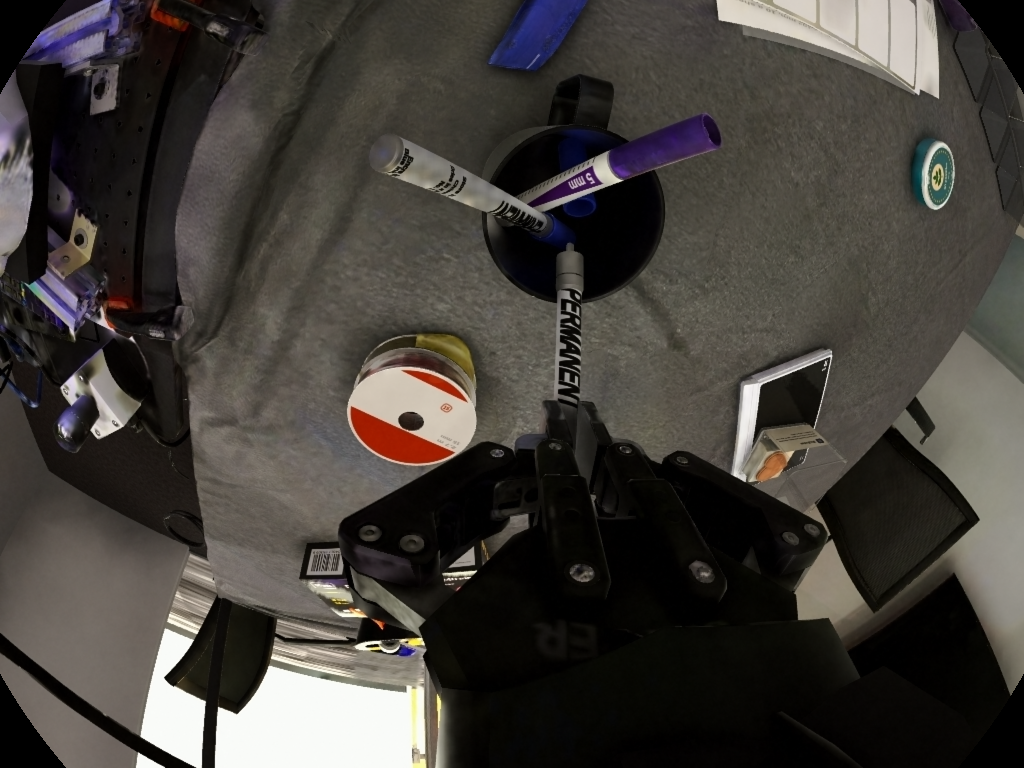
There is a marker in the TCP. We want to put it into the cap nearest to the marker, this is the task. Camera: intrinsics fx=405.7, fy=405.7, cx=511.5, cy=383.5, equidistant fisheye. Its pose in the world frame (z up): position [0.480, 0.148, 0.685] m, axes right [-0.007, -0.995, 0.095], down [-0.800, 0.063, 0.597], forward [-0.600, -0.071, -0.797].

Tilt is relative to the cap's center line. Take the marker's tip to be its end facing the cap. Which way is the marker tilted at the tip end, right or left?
Right
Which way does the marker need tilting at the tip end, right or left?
Left
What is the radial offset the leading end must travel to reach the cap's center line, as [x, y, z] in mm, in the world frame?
[0.0, -7.0, 0.5]
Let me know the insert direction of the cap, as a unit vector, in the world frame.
[0.65, -0.06, -0.75]
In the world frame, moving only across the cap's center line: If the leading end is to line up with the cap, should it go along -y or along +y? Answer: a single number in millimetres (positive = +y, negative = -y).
-7
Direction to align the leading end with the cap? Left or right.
right
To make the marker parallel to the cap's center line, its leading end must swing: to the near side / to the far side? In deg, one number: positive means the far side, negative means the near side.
1
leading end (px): (570, 243)
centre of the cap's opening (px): (579, 207)
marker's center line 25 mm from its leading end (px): (569, 289)
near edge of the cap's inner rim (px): (579, 199)
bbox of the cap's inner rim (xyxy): [566, 199, 593, 215]
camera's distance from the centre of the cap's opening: 21.4 cm
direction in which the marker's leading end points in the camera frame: [0.06, -0.98, 0.17]
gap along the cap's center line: 22 mm
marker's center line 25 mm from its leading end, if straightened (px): (574, 289)
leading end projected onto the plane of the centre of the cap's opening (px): (566, 207)
